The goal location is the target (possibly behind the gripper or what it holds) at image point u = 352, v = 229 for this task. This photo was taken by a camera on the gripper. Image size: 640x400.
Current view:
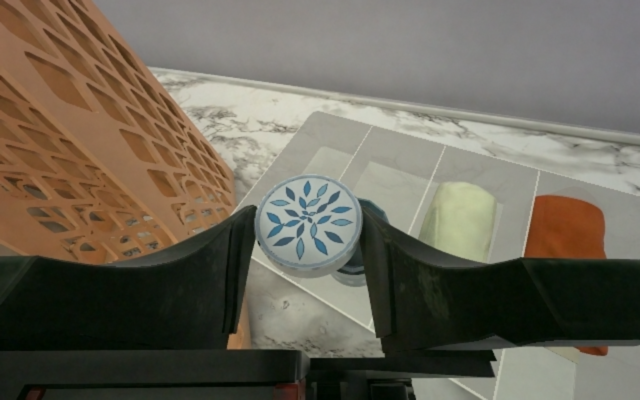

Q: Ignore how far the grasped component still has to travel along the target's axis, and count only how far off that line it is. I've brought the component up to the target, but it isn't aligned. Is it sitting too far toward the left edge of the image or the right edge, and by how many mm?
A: The left edge, 27.7 mm
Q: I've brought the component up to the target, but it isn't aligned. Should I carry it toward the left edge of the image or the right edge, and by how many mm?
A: The right edge, 27.7 mm
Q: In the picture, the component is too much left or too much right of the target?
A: Too much left
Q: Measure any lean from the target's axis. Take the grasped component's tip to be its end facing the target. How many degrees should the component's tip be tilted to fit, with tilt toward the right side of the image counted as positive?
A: 6°
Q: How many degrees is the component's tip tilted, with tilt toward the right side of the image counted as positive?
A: -6°
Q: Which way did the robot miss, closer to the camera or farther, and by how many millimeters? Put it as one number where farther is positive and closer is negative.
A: -2.6 mm
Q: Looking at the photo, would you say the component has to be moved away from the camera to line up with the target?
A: Yes
